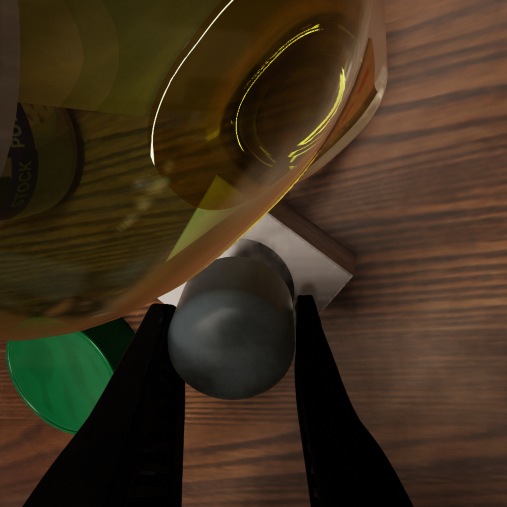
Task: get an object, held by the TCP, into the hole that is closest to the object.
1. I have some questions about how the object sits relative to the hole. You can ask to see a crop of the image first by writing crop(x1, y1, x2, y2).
crop(120, 140, 380, 400)
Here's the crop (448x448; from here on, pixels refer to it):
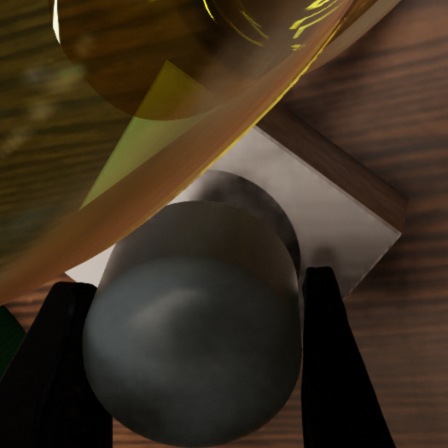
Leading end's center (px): (201,288)
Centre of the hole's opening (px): (214,253)
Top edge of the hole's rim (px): (214,169)
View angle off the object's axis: 30°
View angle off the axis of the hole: 29°
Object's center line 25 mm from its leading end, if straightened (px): (142,362)
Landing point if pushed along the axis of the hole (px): (239,240)
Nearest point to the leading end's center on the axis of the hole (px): (173,302)
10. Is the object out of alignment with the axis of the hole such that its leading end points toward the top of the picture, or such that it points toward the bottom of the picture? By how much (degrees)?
Up, 4°
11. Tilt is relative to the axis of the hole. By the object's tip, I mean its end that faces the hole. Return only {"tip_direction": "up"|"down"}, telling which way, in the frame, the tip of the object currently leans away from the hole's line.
{"tip_direction": "up"}
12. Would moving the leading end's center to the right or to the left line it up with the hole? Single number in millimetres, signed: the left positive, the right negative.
5.4
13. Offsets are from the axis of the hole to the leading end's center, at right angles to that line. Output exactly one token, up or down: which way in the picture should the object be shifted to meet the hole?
down
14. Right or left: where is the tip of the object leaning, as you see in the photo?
left
